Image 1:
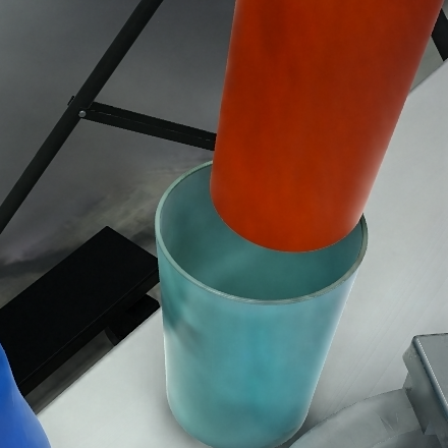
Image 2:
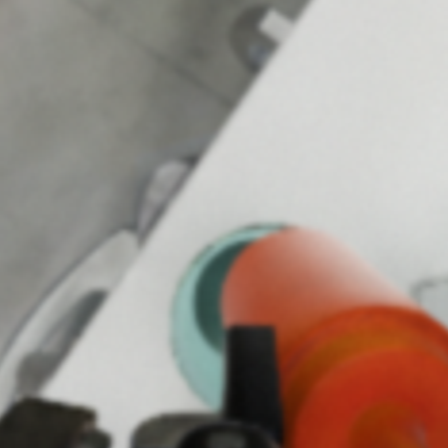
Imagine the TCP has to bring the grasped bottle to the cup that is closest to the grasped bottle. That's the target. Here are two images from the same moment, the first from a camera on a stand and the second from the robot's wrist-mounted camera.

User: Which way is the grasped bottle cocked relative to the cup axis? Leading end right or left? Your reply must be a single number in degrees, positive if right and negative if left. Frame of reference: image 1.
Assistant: -4
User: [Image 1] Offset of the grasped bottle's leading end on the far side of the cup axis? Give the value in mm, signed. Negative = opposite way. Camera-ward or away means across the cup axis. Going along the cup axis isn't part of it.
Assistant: 6
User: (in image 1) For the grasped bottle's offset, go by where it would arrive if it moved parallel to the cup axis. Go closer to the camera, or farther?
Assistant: Closer.
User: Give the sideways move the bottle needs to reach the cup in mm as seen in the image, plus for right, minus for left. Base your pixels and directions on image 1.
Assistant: -5 mm
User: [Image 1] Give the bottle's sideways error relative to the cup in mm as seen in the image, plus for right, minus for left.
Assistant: +5 mm
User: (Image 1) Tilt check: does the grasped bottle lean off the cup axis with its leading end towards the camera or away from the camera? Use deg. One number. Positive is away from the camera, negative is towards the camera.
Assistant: 7
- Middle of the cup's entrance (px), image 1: (259, 223)
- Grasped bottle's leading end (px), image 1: (285, 192)
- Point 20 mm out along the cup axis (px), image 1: (268, 155)
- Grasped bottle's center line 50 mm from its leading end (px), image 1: (331, 17)
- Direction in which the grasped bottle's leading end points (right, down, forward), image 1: [0.04, 0.59, 0.81]
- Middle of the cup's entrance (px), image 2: (272, 326)
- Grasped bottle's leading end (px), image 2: (296, 302)
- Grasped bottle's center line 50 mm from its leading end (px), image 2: (336, 362)
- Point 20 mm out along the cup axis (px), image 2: (278, 337)
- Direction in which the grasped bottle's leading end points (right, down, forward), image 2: [-0.02, -0.16, 0.99]
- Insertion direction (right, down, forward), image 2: [0.04, -0.03, 1.00]
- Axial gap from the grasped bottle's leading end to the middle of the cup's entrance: 4 mm
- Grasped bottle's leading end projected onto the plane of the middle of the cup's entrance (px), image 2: (295, 300)
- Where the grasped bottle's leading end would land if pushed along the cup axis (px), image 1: (283, 206)
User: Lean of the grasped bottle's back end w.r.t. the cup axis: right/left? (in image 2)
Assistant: Right
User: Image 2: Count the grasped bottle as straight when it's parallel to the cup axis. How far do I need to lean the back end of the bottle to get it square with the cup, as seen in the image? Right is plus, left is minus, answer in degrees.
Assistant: -3°
